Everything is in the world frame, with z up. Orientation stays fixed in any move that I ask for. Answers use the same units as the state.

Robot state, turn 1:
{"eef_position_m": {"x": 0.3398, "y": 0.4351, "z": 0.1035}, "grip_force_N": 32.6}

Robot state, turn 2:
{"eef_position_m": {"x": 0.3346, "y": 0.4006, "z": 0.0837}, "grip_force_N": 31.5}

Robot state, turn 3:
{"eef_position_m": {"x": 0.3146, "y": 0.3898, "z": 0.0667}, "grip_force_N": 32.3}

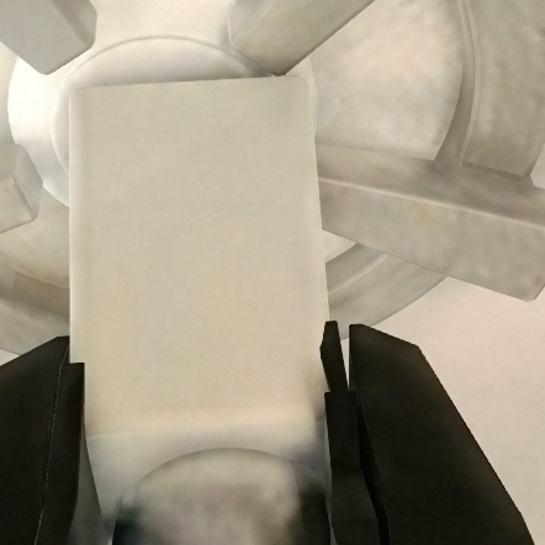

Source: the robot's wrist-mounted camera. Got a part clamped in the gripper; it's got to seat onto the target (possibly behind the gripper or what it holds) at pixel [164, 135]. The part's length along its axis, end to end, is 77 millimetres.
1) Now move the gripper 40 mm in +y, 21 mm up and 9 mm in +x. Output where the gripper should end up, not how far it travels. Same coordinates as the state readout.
{"x": 0.3236, "y": 0.4298, "z": 0.0877}

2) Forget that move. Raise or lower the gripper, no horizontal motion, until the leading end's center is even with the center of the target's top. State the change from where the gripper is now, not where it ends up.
{"x": 0.0000, "y": 0.0000, "z": -0.0088}

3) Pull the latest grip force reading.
32.3 N
